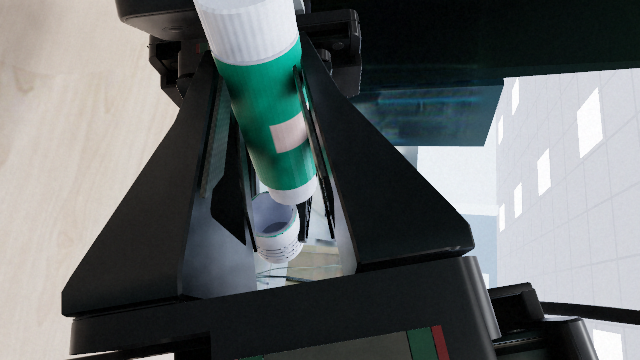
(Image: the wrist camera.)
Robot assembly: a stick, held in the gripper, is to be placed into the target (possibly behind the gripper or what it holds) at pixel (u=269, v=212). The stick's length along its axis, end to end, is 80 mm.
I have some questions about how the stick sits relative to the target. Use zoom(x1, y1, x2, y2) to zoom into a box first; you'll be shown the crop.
zoom(200, 0, 500, 300)
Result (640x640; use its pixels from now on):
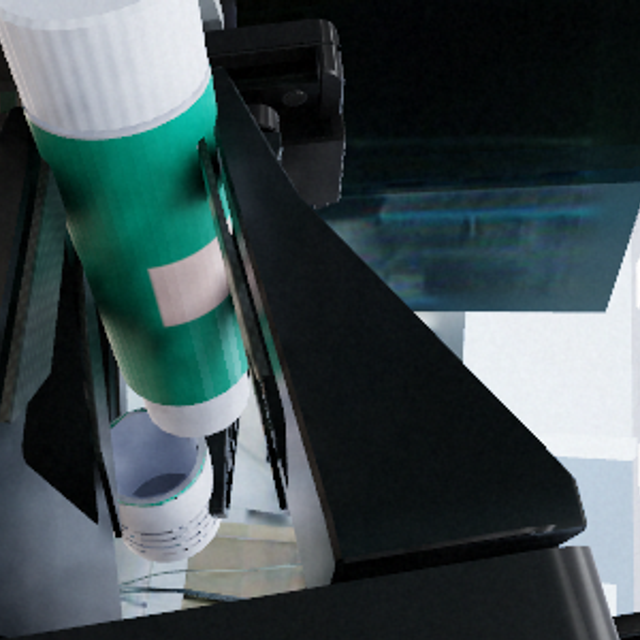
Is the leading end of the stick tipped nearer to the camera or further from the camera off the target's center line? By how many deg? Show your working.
If it were straight, the stick would be seen about 36° from end-on
It's seen about 38° from end-on
Its tail end leans 38 - 36 = 2° further from the camera, so its leading end points nearer to the camera
Final answer: Nearer, 2°
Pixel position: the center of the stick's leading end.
(197, 393)
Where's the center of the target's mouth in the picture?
(148, 453)
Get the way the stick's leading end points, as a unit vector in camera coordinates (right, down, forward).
[0.10, 0.61, 0.79]
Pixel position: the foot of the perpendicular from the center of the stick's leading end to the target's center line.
(128, 400)
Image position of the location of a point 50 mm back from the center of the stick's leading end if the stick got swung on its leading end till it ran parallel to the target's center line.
(148, 188)
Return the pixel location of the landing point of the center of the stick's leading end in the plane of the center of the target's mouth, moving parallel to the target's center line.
(210, 448)
